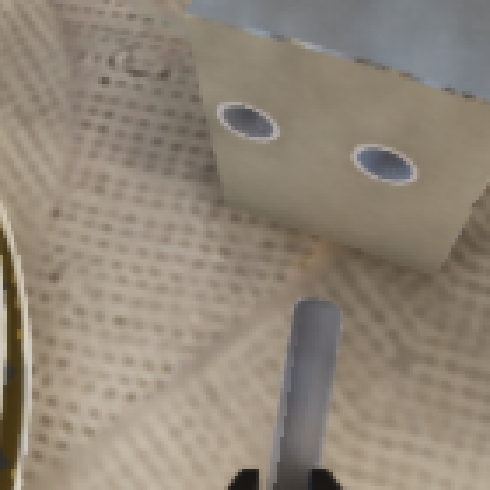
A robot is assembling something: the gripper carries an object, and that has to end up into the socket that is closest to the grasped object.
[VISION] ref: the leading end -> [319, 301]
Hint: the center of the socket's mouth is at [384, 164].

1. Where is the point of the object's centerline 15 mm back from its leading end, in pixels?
[306, 386]

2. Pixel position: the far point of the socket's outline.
[379, 177]

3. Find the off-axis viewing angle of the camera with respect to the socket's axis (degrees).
61

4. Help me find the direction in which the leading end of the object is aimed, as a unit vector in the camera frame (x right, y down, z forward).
[0.15, -0.98, 0.11]

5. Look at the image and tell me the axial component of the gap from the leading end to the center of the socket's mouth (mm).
34.2

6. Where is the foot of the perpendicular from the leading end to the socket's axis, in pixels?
[329, 317]

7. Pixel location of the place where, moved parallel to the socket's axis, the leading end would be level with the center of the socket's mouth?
[378, 142]

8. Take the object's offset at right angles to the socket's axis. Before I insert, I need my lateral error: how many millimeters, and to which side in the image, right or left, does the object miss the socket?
2.6 mm, left

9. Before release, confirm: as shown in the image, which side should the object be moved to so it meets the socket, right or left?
Right

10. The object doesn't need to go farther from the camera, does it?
Yes, it does.

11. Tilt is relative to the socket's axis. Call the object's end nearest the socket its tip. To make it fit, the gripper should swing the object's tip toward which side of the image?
Right

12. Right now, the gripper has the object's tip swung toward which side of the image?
Left
